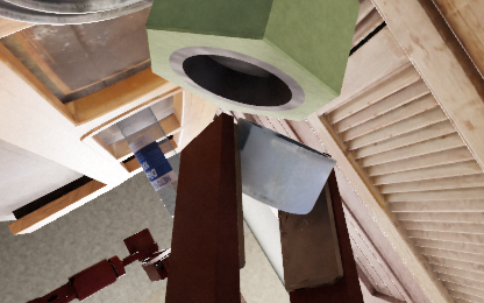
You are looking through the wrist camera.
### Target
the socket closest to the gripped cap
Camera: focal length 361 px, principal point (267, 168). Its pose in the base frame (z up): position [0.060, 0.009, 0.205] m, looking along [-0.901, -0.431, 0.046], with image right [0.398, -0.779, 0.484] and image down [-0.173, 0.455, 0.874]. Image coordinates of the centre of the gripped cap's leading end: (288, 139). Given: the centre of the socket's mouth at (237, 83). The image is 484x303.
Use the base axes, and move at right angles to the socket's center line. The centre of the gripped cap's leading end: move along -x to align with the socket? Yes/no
yes
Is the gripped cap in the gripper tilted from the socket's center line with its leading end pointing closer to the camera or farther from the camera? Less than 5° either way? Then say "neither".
closer
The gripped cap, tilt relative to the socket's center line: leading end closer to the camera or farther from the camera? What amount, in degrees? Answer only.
18° closer
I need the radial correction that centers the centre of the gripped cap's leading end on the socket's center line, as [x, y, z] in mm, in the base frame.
[-4.5, 12.4, -12.8]
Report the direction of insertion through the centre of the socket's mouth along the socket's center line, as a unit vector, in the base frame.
[0.12, -0.69, -0.71]
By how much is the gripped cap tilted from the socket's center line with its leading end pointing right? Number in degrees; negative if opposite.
9
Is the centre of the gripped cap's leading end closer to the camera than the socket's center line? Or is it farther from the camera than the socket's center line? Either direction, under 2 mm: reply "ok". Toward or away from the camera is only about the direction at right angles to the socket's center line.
ok
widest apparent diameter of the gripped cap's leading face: 108 px
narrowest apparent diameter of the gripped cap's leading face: 5 px
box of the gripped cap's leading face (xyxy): [238, 117, 337, 161]
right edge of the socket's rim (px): (291, 98)
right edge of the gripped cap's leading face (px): (336, 160)
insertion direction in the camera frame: [0.24, -0.96, 0.16]
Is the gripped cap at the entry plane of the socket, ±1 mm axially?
no
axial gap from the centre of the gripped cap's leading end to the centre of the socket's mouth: 11.8 mm
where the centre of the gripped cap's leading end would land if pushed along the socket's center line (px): (297, 101)
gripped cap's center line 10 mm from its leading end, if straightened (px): (280, 171)
